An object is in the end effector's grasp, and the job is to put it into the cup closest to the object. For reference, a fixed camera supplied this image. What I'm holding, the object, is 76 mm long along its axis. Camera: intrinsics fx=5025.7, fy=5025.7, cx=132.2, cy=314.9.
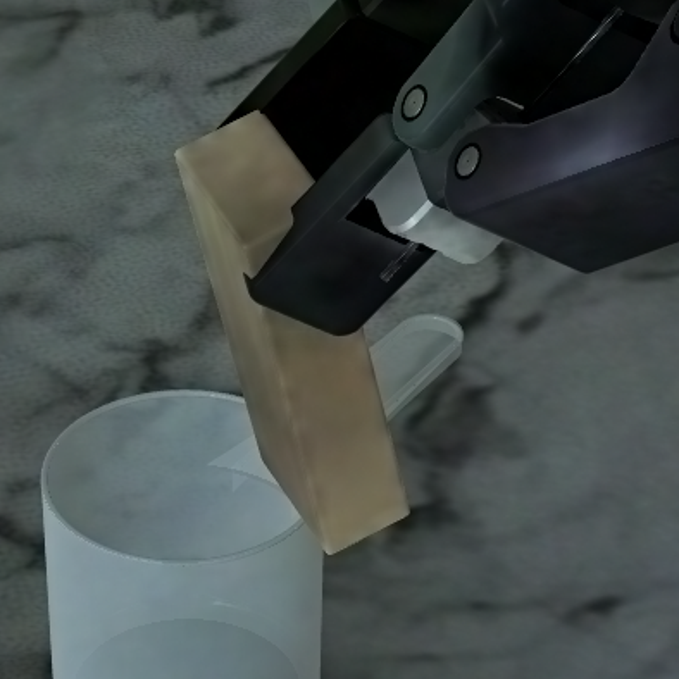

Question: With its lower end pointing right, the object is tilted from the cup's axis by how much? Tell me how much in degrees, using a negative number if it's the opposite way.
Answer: +10.1
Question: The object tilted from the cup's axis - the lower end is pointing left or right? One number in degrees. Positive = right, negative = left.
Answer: +10.1
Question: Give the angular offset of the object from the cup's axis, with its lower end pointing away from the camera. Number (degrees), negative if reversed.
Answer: +12.9
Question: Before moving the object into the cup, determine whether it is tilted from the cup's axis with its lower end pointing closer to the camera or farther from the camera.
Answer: farther
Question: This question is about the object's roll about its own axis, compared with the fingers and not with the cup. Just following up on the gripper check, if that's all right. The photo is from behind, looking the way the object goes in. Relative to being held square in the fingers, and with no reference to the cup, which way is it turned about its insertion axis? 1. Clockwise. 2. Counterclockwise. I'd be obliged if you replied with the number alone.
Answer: 2
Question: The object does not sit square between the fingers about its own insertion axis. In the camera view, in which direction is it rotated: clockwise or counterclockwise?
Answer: Counterclockwise
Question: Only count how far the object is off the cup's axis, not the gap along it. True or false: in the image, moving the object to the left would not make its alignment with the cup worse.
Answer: True
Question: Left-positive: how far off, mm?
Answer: -25.0 mm
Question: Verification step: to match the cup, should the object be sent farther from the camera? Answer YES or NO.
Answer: YES
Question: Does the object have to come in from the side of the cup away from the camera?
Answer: No
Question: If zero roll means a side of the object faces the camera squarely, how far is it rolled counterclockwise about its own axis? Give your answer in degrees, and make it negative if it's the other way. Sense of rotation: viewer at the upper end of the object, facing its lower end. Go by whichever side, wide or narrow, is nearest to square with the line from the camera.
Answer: +15.7
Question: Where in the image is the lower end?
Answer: [335, 487]
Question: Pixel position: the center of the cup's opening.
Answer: [183, 473]
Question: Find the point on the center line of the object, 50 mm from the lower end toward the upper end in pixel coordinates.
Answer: [281, 287]
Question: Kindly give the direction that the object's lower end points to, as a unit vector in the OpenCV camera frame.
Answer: [0.20, 0.65, 0.74]
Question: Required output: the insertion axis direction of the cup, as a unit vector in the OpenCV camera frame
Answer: [0.02, 0.81, 0.59]
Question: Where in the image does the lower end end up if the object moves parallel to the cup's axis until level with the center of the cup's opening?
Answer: [335, 510]
